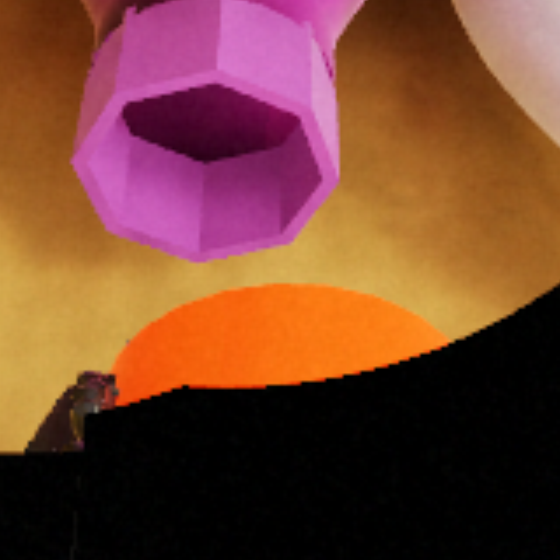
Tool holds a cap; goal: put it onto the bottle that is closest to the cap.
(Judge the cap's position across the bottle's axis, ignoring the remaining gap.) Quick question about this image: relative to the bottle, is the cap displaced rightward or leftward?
It's displaced rightward.

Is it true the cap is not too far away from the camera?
No

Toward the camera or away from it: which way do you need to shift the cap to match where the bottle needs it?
Toward

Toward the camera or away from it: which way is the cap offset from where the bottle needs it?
Away
